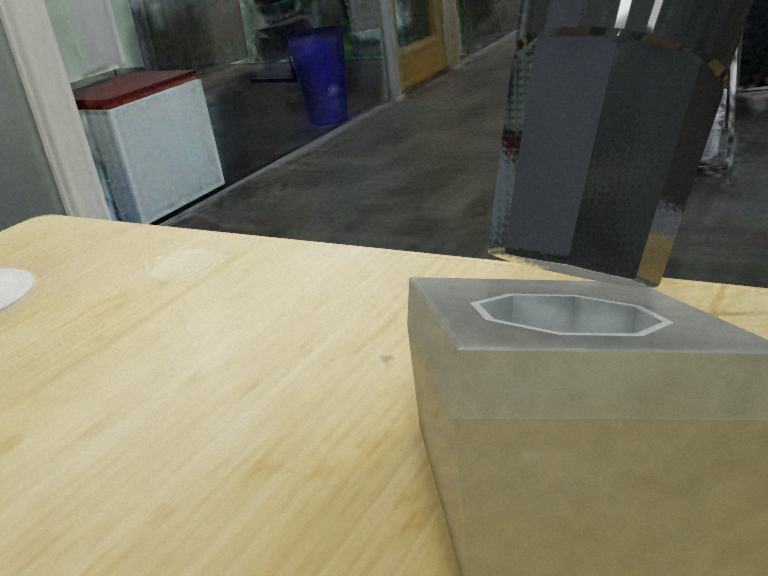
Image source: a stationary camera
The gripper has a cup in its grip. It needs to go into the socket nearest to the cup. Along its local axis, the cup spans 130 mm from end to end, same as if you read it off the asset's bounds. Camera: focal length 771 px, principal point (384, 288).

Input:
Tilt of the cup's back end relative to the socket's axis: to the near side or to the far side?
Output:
far side

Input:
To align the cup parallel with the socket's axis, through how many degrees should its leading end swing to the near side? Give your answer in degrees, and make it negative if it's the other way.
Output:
-12

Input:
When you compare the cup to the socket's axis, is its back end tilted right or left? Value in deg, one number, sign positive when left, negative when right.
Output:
-8

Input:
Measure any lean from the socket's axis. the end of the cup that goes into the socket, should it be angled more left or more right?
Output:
right

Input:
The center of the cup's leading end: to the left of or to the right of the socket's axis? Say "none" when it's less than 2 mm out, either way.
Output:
none

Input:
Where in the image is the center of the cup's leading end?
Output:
(570, 271)

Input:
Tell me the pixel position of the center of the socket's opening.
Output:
(568, 312)

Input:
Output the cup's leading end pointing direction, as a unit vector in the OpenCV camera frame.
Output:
[-0.22, 0.98, 0.01]

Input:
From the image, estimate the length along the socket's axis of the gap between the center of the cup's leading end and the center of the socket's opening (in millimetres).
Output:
13.3

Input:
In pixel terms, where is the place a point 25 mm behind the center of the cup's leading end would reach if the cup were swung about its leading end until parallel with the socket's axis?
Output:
(576, 191)

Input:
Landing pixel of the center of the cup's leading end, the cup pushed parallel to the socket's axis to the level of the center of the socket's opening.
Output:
(566, 312)
